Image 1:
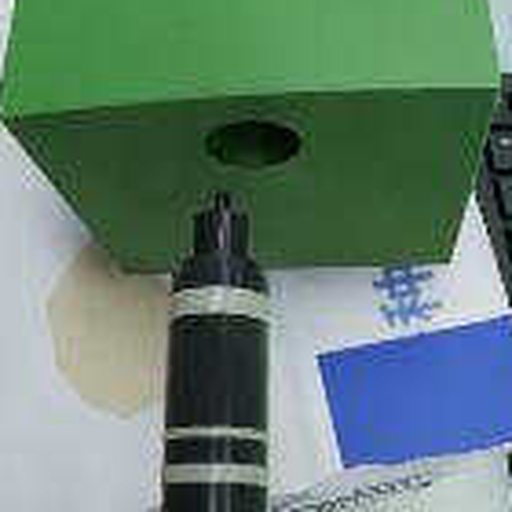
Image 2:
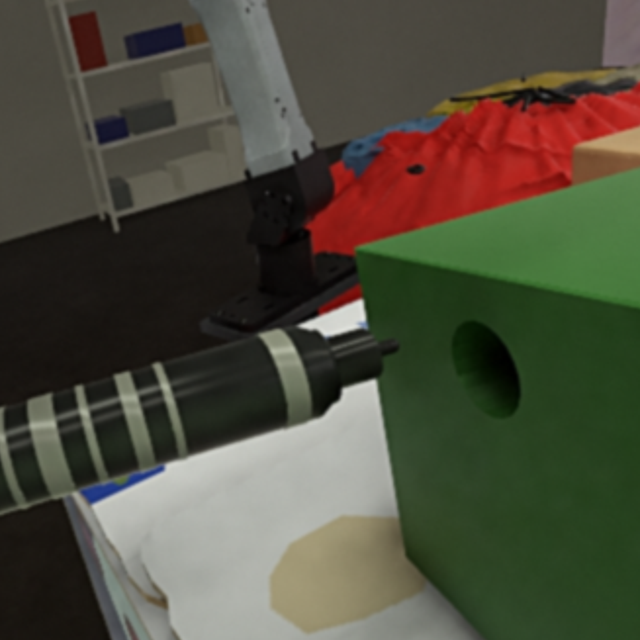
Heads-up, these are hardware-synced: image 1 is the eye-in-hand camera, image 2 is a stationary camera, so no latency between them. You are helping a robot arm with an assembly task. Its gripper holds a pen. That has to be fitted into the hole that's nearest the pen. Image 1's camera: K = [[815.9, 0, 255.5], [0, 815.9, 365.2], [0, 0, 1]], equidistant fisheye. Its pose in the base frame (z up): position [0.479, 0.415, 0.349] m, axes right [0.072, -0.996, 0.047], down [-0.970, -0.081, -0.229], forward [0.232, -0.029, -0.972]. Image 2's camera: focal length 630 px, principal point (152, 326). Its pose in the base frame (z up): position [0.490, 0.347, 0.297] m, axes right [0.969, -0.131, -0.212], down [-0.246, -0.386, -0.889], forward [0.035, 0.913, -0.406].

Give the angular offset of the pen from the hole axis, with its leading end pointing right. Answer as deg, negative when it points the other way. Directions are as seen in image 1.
+0.2
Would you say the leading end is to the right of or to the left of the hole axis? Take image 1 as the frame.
left
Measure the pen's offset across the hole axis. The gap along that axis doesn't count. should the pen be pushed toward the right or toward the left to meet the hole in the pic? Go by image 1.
toward the right
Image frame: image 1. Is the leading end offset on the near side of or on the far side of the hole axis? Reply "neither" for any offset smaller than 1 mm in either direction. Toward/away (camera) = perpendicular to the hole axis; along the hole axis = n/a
near side
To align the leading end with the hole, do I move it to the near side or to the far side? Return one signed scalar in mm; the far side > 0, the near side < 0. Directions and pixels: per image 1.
+5
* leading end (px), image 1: (222, 190)
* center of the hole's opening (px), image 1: (252, 145)
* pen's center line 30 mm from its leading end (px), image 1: (217, 426)
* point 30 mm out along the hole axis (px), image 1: (250, 358)
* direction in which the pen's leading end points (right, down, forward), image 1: [0.01, -0.97, 0.23]
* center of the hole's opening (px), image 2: (483, 369)
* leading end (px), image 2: (398, 344)
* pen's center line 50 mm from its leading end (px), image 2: (27, 453)
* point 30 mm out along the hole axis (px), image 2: (267, 435)
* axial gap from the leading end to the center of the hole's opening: 9 mm
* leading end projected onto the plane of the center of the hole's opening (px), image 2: (463, 324)
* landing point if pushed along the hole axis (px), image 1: (224, 126)
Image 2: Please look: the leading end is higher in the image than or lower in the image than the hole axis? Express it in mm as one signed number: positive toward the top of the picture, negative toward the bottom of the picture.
+6
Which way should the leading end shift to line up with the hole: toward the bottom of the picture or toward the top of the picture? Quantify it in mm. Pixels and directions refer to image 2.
down, 6 mm
